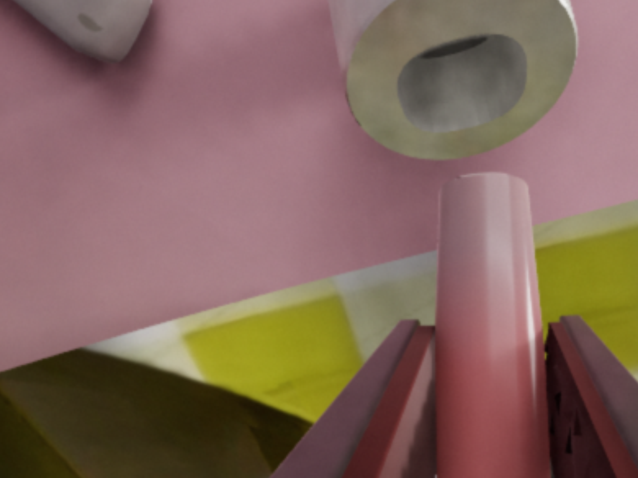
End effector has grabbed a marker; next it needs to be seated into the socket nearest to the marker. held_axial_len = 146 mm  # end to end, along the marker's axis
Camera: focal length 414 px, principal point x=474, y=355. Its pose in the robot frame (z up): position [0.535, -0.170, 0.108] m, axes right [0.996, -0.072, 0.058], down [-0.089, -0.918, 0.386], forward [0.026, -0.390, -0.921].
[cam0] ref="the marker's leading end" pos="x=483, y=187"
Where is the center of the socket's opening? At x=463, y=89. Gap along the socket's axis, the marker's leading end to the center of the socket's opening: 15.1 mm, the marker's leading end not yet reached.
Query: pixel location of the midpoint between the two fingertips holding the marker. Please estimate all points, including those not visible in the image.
x=490, y=378
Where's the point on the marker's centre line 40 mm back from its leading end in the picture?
x=491, y=407
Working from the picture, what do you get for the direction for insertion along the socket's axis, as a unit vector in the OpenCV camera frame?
[-0.20, -0.97, 0.12]
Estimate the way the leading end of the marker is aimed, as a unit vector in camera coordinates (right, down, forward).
[-0.03, -0.99, 0.11]
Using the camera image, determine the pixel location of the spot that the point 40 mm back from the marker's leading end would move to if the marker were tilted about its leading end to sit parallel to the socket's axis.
x=530, y=403
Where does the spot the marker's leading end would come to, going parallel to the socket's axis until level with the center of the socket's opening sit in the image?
x=467, y=113
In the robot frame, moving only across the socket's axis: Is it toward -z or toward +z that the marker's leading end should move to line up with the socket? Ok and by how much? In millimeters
+z, 5 mm
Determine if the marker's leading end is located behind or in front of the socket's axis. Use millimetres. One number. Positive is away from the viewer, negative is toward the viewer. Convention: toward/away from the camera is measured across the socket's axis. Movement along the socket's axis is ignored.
6
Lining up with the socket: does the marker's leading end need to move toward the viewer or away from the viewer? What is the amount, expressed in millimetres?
Toward, 6 mm
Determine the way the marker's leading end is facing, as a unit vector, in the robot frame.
[0.06, 0.87, -0.49]
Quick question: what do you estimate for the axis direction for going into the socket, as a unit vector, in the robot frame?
[-0.11, 0.86, -0.50]
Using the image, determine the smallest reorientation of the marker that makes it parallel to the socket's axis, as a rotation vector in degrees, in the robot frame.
[-1, 5, 9]
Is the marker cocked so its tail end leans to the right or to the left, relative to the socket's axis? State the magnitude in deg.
Left, 10°
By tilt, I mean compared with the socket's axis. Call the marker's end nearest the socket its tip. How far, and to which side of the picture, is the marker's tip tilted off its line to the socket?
10° to the right
